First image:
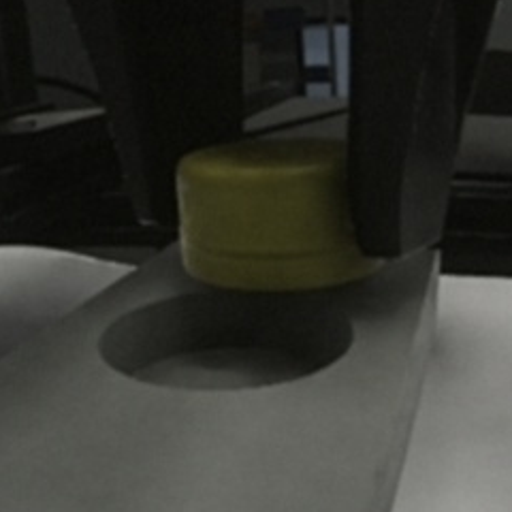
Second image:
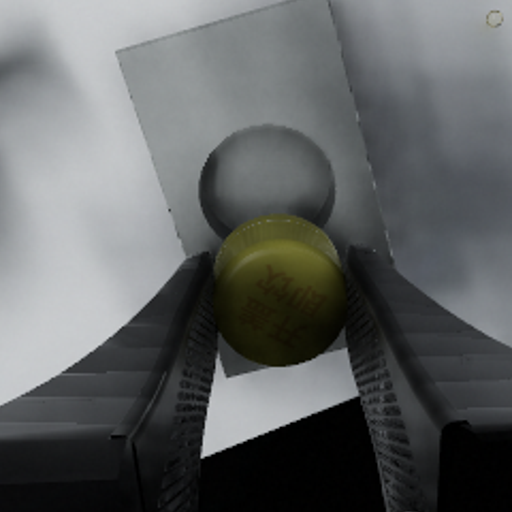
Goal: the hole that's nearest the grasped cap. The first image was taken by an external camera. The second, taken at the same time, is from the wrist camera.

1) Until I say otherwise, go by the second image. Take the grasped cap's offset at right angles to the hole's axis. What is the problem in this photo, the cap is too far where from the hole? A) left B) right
B
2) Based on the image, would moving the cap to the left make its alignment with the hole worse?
No
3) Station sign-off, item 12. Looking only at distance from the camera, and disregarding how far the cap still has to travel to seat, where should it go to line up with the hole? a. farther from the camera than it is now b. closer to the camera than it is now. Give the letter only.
b
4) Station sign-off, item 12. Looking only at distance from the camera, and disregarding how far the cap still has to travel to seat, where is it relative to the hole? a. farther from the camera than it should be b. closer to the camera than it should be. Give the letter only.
a
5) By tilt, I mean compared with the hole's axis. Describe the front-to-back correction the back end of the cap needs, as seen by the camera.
Leaning away from the camera
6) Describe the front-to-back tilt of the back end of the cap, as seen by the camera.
Leaning toward the camera
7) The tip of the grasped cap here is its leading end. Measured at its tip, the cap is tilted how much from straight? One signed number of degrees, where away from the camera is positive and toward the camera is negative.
+2°
